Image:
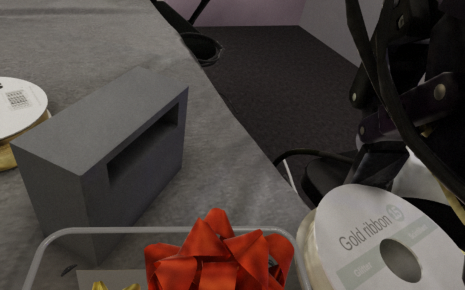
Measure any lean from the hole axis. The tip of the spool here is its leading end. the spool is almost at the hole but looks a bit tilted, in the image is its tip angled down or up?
its tip is angled up.

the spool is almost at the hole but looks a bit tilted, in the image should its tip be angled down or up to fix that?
its tip should be angled down.

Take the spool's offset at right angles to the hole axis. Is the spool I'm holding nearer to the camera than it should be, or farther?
It's nearer than it should be.

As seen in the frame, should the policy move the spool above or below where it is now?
Above

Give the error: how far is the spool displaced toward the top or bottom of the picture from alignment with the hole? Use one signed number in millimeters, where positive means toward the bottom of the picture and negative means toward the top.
+9.7 mm

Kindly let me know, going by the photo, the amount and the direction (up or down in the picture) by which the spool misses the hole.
Down, 9.7 mm

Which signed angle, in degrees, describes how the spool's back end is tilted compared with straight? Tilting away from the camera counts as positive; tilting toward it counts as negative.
+12°

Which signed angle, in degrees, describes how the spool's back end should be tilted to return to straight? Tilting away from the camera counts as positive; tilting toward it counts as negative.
-12°
